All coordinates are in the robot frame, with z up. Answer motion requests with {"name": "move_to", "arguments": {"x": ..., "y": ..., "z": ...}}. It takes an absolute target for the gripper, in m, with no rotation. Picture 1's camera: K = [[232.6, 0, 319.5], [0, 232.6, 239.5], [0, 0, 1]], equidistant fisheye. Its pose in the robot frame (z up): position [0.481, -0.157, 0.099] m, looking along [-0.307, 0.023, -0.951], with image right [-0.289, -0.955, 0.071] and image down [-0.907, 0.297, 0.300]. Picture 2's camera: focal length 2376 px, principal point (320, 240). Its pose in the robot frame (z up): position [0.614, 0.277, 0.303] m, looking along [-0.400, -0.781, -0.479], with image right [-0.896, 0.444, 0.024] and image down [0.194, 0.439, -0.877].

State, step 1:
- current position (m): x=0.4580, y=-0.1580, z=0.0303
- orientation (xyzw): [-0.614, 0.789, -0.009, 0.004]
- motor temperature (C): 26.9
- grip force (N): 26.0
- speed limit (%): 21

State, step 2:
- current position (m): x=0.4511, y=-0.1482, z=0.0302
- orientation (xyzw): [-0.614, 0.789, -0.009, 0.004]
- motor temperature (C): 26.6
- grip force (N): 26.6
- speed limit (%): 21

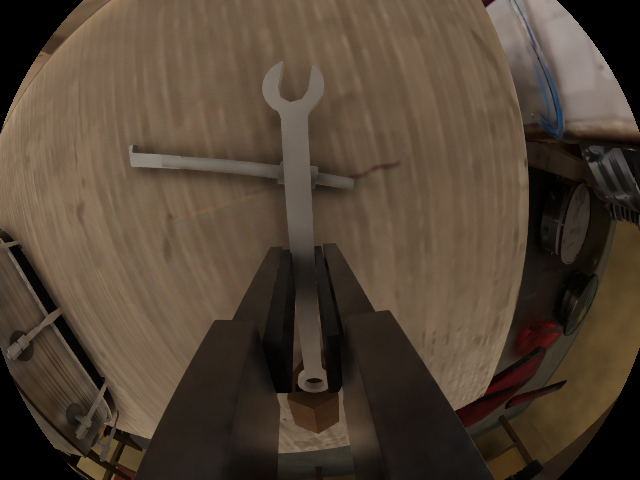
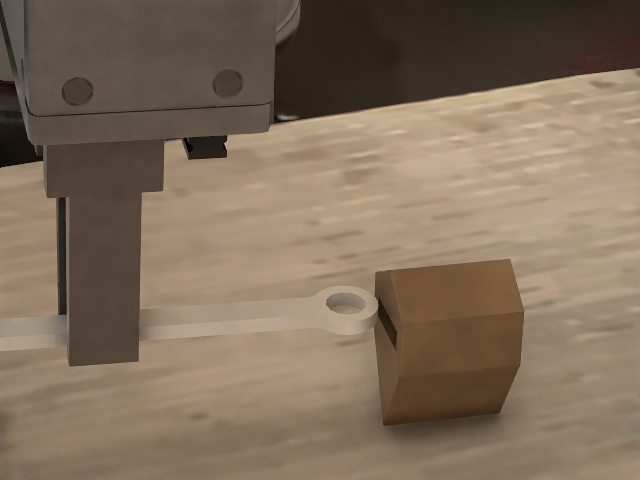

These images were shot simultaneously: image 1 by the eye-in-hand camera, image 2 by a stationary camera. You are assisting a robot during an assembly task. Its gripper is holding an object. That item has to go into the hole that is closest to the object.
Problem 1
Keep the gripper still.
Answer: {"name": "move_to", "arguments": {"x": 0.4511, "y": -0.1482, "z": 0.0302}}
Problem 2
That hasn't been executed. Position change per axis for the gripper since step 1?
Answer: x=-0.0069, y=0.0098, z=-0.0001
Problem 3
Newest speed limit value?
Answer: 21%
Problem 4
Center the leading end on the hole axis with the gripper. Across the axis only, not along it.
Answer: {"name": "move_to", "arguments": {"x": 0.4515, "y": -0.1466, "z": 0.0267}}
